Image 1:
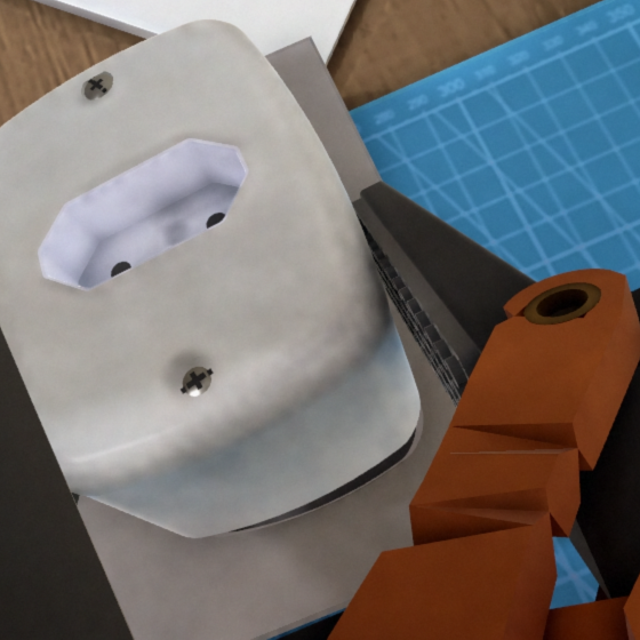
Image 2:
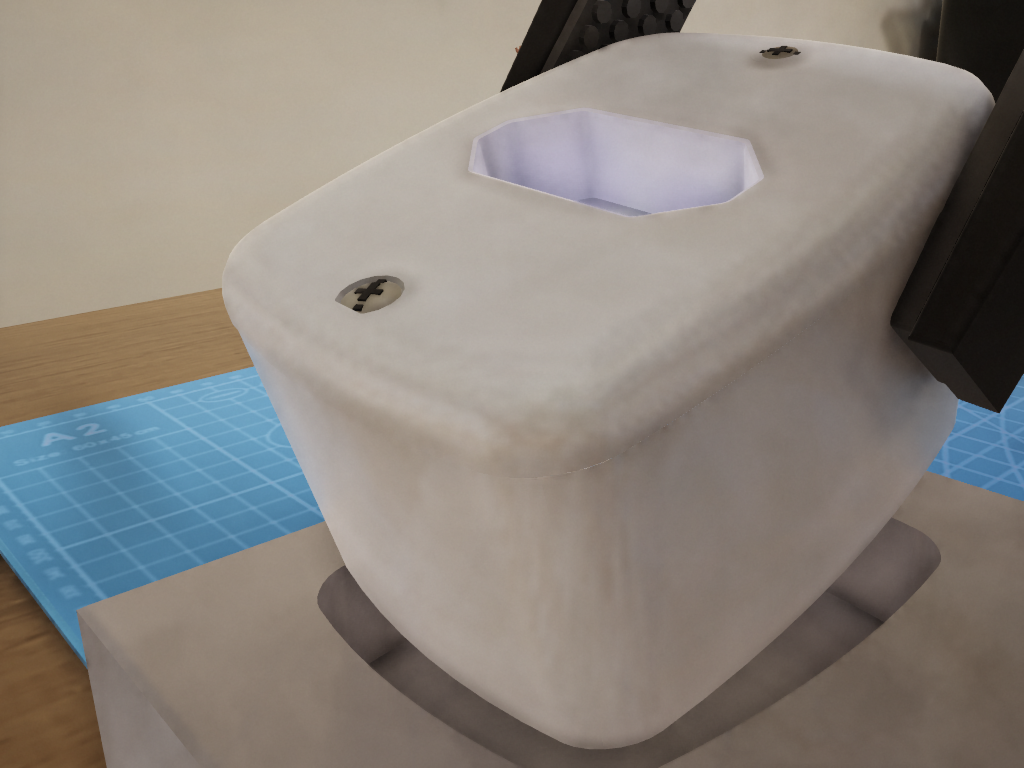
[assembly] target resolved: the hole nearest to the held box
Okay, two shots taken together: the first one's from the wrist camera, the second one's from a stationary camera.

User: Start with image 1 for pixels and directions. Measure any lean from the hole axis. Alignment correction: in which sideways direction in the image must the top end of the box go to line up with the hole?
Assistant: Right
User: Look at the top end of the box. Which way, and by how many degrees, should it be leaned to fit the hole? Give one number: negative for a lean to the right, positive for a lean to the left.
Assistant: -13°
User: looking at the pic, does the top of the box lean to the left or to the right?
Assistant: left
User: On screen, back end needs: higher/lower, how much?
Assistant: Lower, 14°
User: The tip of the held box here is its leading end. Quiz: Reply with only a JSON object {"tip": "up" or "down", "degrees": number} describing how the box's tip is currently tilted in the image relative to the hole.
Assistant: {"tip": "down", "degrees": 14}
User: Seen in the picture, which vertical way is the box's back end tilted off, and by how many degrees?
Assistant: Up, 14°
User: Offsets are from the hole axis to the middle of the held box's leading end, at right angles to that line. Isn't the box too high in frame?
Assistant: No
